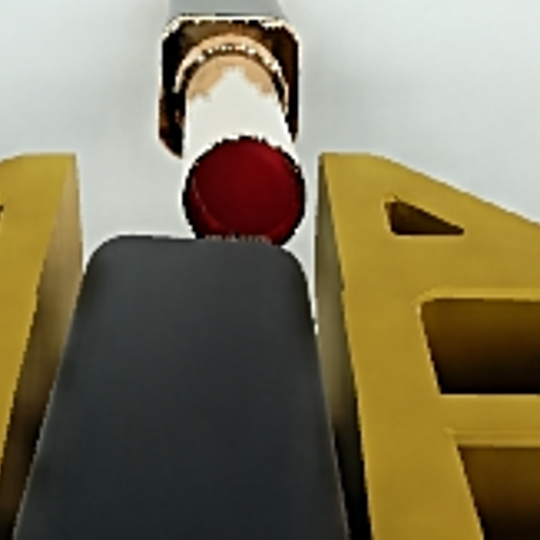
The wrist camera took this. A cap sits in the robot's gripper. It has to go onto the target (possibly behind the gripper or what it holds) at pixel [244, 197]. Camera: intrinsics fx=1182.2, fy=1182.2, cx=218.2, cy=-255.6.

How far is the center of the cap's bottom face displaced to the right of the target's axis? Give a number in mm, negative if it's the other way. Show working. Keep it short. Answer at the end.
Leading end at (191, 351), target at (244, 197)
Gap along the axis ≈ 8.6 mm
Pushed straight on, it lands at (192, 301)
Its miss has a component of 58.1 px to the left
Scale that way ≈ 13.68 px/mm
Offset = 58.1 / 13.68 = 4.2 mm
Final answer: -4.2
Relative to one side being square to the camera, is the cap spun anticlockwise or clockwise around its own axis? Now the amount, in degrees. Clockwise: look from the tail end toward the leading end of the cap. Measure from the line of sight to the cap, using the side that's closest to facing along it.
0 degrees
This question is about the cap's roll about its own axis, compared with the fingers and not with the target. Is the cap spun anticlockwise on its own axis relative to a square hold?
no
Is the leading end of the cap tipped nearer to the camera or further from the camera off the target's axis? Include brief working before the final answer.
If it were straight, the cap would be seen about 22° from end-on
It's seen about 26° from end-on
Its tail end leans 26 - 22 = 4° further from the camera, so its leading end points nearer to the camera
Final answer: nearer
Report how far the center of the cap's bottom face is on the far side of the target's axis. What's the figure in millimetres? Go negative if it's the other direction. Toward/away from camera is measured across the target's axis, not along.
7.1
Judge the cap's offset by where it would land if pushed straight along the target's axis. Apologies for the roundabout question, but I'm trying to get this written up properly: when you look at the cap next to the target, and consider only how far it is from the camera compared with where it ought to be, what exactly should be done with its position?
Move it closer to the camera
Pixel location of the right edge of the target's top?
(307, 193)
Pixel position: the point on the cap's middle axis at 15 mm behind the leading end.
(184, 492)
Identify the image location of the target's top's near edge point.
(240, 132)
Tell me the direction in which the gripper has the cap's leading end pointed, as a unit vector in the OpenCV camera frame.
[0.00, 0.02, 1.00]
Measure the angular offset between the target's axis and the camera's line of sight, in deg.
16 degrees
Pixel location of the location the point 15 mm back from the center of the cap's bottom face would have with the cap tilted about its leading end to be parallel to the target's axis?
(191, 471)
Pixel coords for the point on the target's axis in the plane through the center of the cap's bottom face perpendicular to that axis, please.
(249, 235)
